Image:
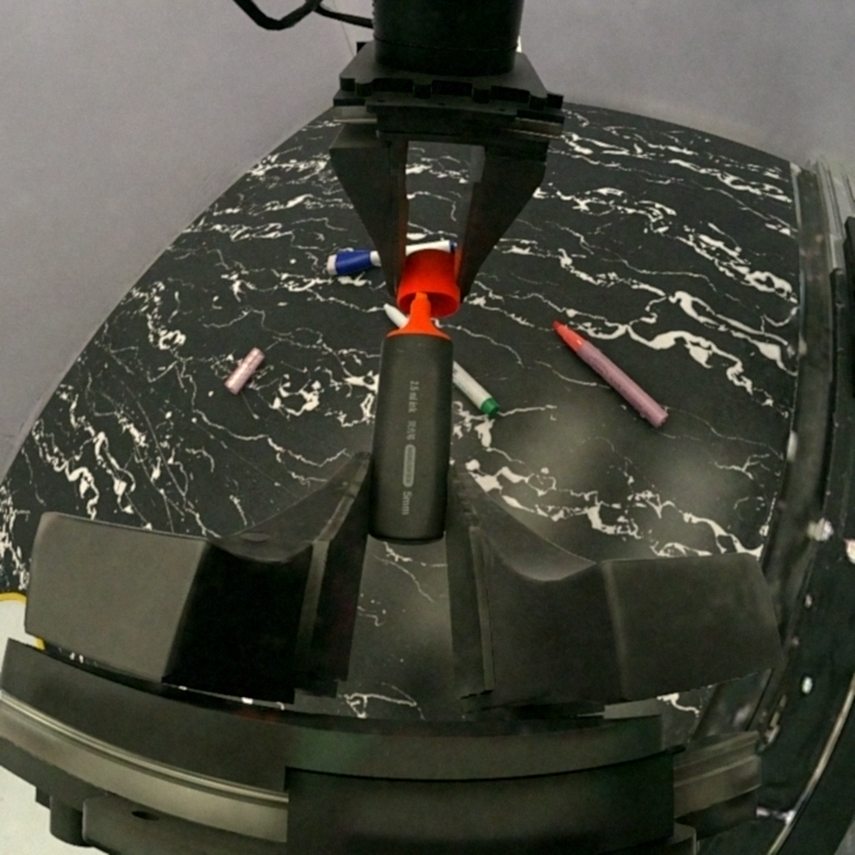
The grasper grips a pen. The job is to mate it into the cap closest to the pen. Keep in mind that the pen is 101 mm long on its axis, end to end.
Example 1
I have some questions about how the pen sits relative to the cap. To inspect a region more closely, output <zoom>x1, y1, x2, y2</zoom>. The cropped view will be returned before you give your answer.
<zoom>370, 240, 500, 370</zoom>
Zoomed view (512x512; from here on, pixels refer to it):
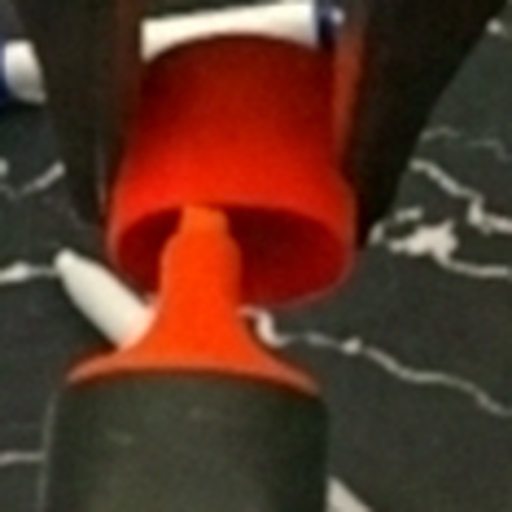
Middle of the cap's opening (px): (230, 256)
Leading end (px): (205, 206)
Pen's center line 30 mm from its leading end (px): (188, 440)
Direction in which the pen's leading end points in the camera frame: [0.05, -0.91, 0.42]
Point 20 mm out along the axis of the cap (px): (221, 392)
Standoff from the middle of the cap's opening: 3 mm
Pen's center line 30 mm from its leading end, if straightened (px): (187, 424)
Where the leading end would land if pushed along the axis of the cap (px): (206, 187)

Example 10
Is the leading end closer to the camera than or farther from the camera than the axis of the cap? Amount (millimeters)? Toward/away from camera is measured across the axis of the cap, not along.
Closer, 10 mm

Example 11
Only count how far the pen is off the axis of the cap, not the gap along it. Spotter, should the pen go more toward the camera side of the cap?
No

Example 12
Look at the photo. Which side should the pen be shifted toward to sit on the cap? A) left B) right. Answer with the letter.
B

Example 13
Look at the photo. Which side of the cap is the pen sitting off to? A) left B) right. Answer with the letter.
A

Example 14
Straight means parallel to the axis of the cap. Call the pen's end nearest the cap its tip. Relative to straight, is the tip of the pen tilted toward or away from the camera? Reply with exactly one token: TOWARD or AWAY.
TOWARD

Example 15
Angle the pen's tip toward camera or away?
away
